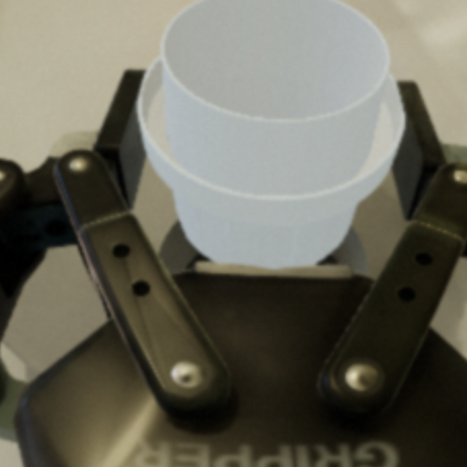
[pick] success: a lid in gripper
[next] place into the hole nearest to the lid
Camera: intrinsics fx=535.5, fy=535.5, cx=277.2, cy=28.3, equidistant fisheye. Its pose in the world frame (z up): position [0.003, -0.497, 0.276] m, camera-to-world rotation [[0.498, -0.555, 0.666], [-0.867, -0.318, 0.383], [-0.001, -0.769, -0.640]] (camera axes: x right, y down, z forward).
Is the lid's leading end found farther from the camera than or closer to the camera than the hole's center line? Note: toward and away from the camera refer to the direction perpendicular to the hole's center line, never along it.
farther
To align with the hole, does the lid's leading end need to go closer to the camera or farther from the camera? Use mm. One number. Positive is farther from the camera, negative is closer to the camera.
-22.8
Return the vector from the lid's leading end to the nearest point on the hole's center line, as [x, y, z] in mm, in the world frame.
[-20.3, -10.8, 0.0]
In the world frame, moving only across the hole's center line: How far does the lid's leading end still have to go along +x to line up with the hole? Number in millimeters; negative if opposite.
-20.3
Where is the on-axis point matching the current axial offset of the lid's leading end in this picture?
(260, 264)
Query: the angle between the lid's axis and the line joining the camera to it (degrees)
37.9 degrees
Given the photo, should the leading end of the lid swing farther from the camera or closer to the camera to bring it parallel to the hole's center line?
farther
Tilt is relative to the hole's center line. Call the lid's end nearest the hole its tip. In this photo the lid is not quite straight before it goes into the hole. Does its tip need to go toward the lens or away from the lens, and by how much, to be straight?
Away from the lens, 6.0°
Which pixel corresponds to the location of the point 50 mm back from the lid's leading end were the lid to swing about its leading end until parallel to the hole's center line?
(260, 101)
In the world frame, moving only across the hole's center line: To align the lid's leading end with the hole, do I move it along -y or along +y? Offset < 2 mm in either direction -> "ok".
-y
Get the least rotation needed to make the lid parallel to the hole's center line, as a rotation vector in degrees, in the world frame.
[0, -7, 0]
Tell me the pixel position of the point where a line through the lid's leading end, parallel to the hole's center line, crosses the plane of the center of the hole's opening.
(264, 210)
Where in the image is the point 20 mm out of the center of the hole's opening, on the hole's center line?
(259, 242)
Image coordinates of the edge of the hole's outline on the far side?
(257, 183)
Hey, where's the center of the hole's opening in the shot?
(261, 271)
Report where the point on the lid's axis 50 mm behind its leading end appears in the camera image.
(273, 87)
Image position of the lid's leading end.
(264, 202)
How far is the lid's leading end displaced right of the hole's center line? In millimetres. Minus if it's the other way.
2.1
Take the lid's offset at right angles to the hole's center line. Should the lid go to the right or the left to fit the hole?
It should go to the left.
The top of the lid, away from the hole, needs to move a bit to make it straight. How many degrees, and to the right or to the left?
4.0° to the left
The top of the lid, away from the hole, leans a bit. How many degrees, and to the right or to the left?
4.0° to the right
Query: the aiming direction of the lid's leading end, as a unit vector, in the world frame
[-0.13, 0.00, -0.99]
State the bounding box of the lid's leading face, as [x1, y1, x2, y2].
[176, 141, 351, 277]
